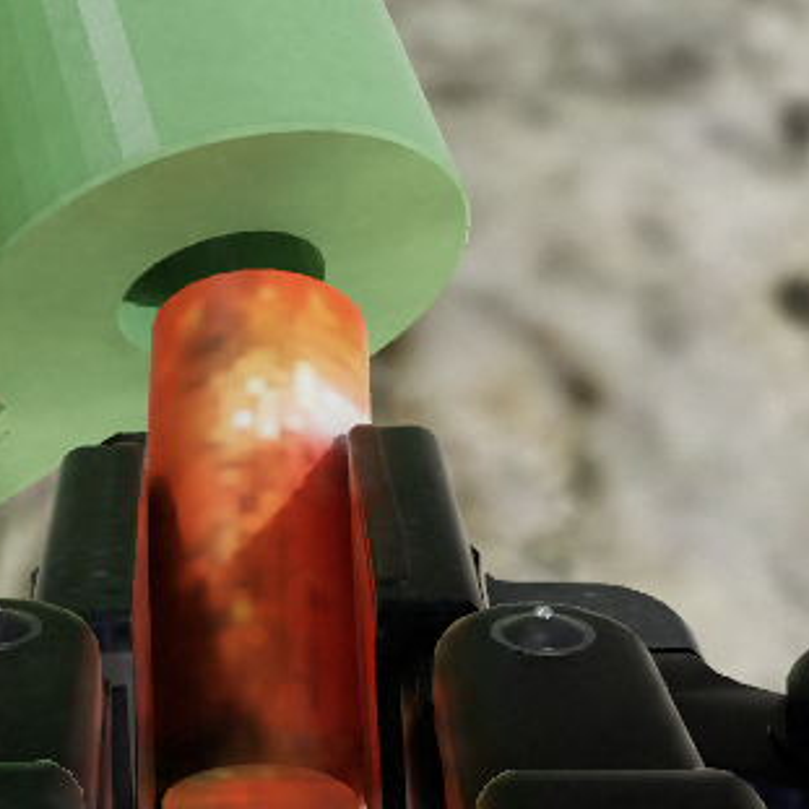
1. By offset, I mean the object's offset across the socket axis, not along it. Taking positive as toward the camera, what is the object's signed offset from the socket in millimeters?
+12.9 mm
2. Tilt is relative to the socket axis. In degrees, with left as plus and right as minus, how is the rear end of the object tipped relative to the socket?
+15°
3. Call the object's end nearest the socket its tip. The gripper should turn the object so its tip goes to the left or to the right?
So the tip goes to the left.
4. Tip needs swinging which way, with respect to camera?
Toward the camera.
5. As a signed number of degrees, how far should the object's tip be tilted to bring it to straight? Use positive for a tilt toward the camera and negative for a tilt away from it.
+8°
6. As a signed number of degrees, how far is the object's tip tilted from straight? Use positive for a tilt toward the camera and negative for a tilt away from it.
-8°
